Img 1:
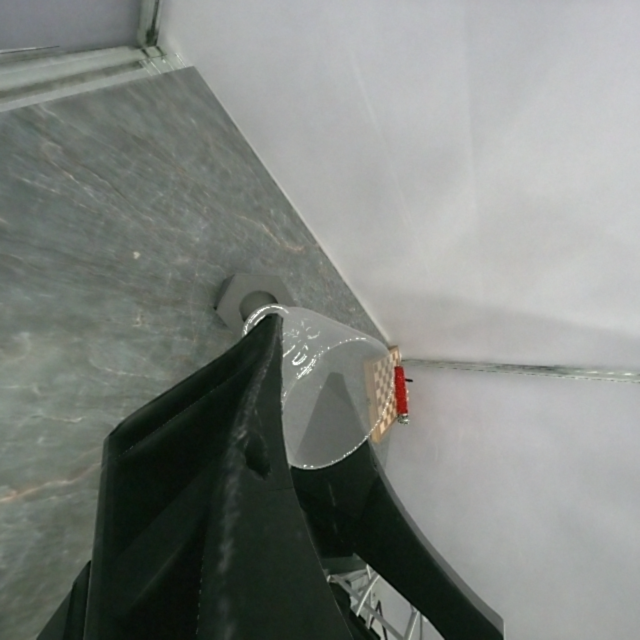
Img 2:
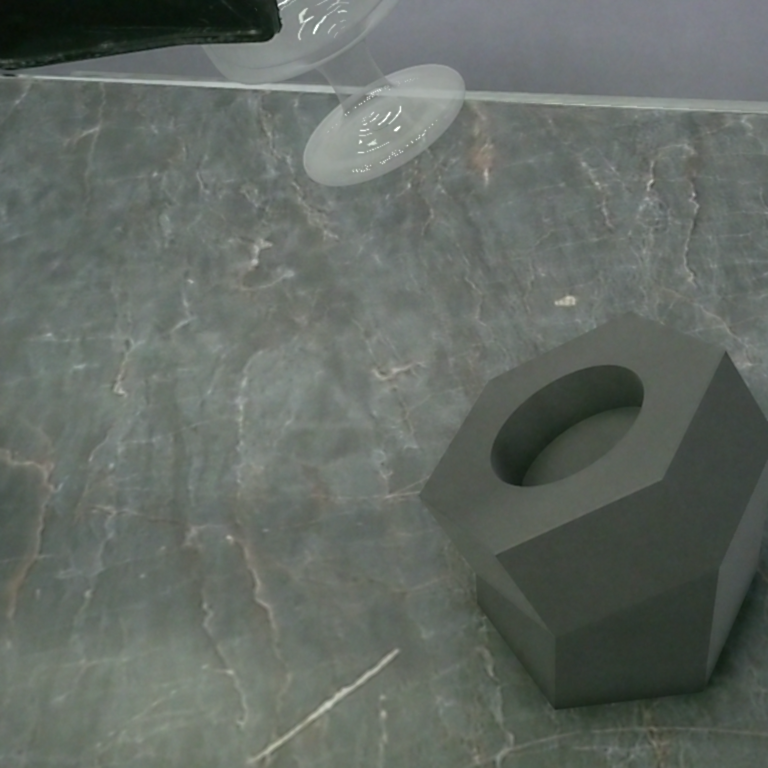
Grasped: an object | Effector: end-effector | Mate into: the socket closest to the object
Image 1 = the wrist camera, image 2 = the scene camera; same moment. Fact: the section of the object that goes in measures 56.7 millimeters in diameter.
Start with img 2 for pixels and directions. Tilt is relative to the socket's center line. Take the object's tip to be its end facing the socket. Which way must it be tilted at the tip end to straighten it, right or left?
right

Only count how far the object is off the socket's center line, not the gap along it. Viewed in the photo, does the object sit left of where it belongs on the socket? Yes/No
No

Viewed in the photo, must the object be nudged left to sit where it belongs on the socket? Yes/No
Yes

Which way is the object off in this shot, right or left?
It's off to the right.

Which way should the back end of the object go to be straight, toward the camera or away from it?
Away from the camera, by 5.6°.

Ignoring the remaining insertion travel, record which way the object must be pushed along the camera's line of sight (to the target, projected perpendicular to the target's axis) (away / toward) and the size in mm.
Toward, 5 mm
